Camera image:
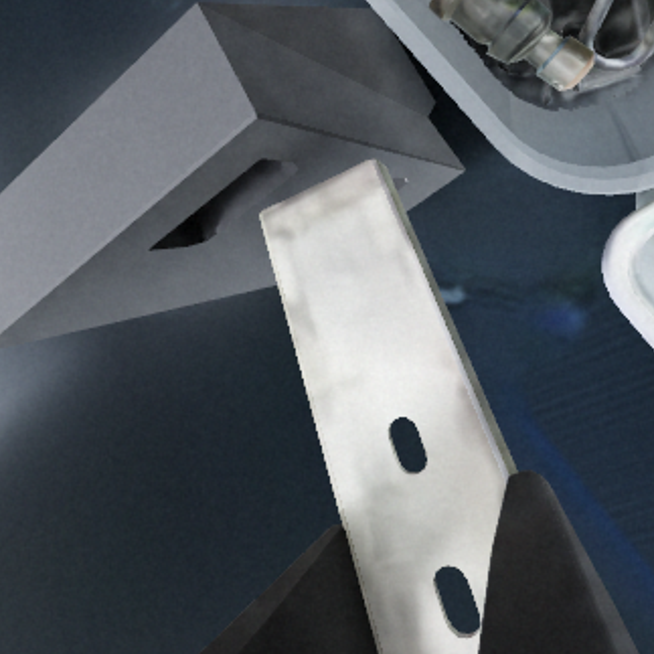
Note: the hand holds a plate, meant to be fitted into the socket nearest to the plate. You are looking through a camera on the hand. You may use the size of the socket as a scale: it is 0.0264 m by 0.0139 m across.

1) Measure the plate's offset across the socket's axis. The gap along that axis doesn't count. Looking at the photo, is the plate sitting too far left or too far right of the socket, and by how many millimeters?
Too far right, 15.0 mm

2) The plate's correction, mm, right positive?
-15.0 mm

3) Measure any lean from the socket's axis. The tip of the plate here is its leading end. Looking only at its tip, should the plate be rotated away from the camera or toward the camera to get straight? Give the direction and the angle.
Toward the camera, 2.2°

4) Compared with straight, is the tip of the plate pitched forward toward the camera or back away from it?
The tip is pitched back away from the camera.

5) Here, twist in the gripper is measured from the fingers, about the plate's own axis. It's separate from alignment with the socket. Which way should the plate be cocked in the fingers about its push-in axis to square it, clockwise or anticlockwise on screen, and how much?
anticlockwise, 2.7°

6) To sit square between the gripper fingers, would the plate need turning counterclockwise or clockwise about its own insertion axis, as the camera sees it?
Counterclockwise

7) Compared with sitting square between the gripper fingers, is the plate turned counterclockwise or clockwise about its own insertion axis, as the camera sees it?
Clockwise

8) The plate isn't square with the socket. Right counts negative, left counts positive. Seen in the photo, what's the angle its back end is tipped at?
10.0°

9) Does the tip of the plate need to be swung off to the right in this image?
No.

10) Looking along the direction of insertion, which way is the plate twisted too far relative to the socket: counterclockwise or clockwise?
clockwise

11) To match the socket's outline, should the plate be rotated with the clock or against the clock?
against

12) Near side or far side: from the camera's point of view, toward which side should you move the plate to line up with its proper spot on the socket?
Far side
